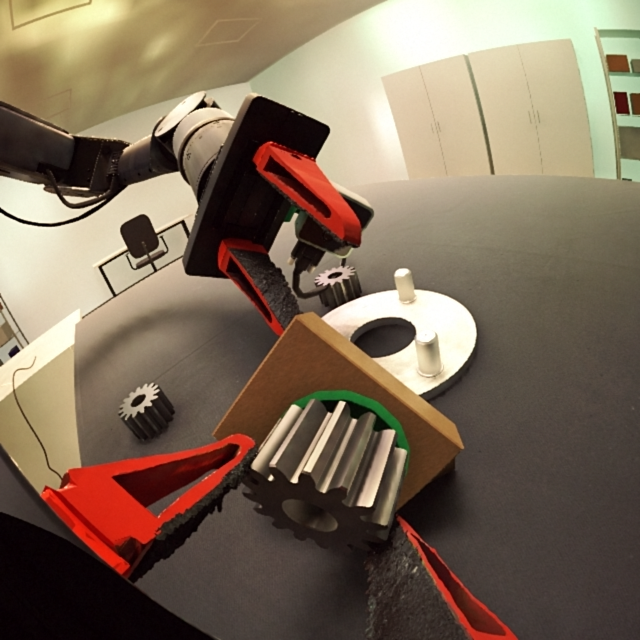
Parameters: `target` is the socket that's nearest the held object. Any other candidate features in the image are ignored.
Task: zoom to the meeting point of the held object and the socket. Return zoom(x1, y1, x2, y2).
zoom(180, 260, 490, 570)
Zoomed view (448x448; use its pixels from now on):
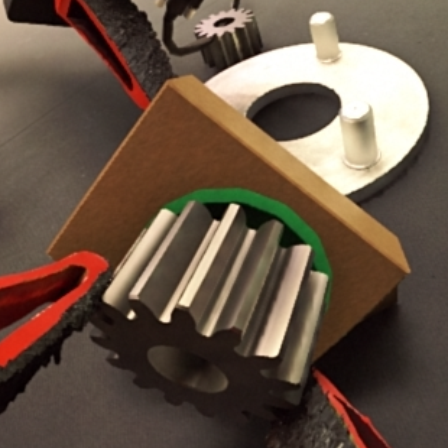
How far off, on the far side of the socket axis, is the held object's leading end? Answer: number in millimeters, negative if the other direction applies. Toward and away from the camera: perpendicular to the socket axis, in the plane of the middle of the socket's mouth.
-10.1
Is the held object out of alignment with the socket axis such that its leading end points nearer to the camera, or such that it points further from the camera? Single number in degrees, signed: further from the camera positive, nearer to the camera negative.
-24
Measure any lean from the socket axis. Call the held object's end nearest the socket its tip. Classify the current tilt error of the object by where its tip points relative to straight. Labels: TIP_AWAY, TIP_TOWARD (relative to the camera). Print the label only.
TIP_TOWARD
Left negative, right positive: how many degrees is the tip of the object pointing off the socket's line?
2°
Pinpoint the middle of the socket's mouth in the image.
[228, 283]
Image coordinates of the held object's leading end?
[232, 274]
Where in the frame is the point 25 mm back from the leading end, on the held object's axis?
[187, 369]
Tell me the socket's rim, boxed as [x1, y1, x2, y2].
[144, 202, 317, 353]
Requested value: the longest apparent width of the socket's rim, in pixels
173 px
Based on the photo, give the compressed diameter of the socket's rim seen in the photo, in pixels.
149 px
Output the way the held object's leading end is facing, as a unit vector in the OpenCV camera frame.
[0.37, -0.45, 0.82]
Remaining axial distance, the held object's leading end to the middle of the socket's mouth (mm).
13.3 mm
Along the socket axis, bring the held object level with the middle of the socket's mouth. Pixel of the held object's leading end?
[241, 250]
